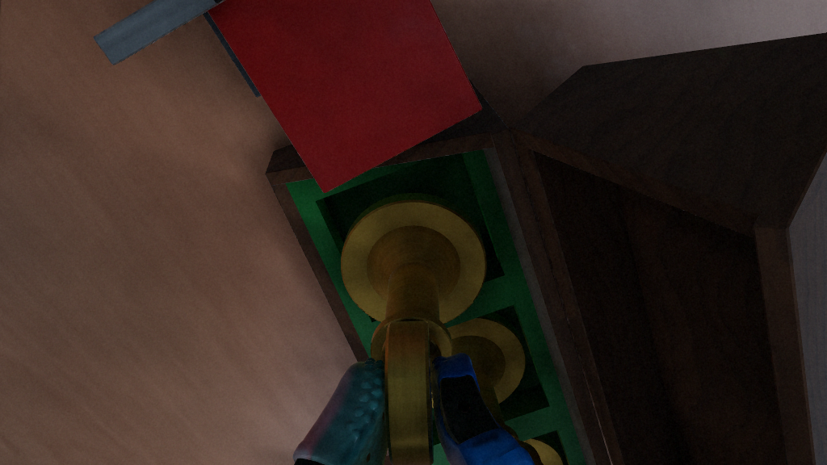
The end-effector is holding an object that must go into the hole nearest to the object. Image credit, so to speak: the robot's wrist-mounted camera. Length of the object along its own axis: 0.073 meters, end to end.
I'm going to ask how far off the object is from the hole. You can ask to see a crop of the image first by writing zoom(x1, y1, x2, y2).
zoom(150, 25, 590, 465)
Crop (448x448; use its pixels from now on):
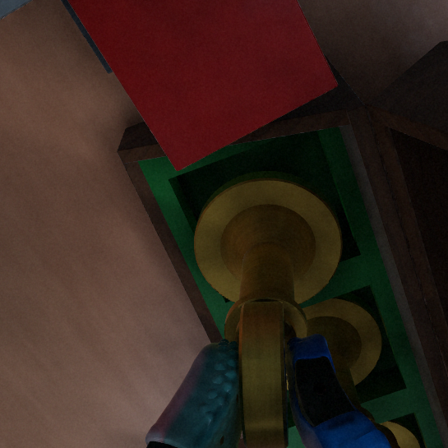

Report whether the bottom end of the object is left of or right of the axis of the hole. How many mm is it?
left, 1 mm

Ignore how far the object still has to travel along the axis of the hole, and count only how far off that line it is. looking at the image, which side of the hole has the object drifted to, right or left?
left

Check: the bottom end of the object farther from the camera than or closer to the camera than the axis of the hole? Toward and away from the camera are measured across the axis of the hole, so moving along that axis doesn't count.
farther

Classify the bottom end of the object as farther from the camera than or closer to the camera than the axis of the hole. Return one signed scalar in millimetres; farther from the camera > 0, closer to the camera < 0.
2

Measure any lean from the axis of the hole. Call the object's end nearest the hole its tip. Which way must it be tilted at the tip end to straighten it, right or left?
left

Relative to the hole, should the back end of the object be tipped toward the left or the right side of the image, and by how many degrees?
Toward the right side, 5 degrees

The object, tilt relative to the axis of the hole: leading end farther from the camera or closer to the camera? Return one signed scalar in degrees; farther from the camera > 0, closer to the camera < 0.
1

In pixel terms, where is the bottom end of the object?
(268, 237)

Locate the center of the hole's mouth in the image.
(268, 218)

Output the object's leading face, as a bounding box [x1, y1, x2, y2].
[196, 170, 340, 299]

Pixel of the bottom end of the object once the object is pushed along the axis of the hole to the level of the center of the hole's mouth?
(266, 226)
